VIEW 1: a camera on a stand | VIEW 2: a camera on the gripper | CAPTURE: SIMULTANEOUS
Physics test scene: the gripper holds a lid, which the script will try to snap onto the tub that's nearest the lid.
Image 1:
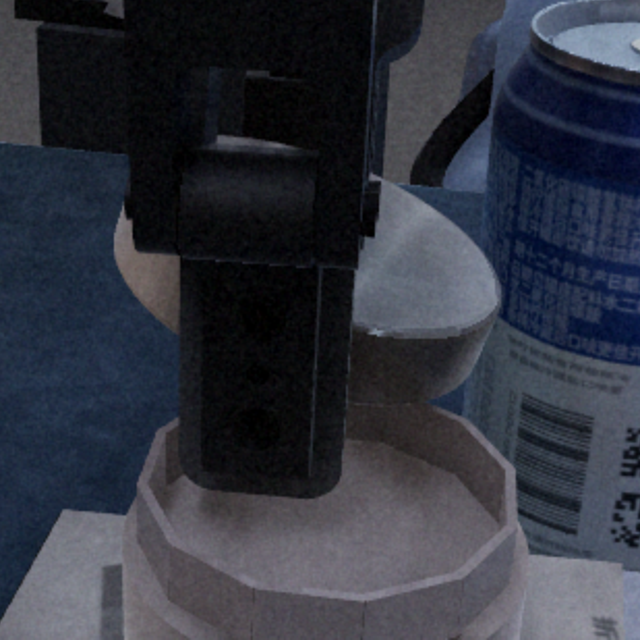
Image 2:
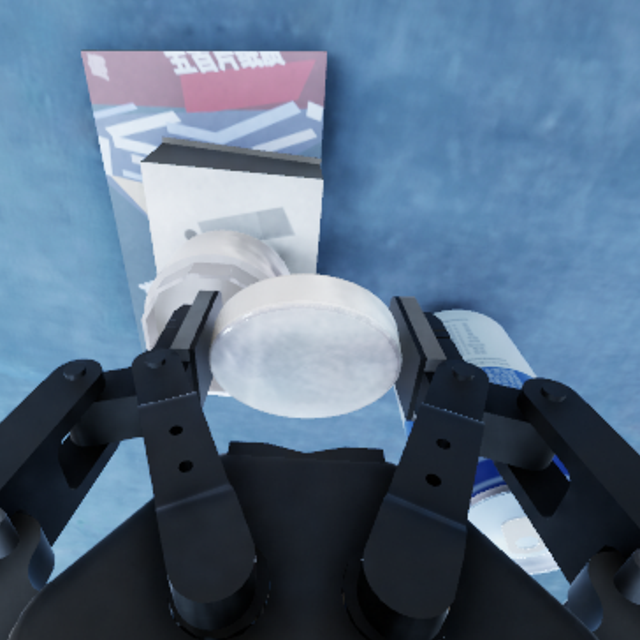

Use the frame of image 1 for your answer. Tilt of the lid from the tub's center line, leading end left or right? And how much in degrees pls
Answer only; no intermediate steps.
left, 17°

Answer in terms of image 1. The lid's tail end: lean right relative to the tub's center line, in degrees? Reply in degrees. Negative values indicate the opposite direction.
+17

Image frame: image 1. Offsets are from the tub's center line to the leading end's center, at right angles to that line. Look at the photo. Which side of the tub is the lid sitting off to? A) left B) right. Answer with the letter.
A

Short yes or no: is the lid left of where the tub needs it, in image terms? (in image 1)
Yes

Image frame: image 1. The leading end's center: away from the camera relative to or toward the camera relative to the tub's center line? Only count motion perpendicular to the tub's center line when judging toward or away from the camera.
away
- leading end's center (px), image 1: [295, 295]
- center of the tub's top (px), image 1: [329, 475]
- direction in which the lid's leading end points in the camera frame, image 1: [-0.31, 0.85, 0.44]
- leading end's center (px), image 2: [303, 340]
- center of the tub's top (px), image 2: [212, 339]
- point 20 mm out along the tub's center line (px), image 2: [200, 373]
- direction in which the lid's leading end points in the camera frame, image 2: [0.07, -0.76, 0.64]
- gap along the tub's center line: 10.2 mm
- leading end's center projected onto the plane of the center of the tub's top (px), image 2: [304, 323]
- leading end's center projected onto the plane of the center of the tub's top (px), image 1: [292, 353]
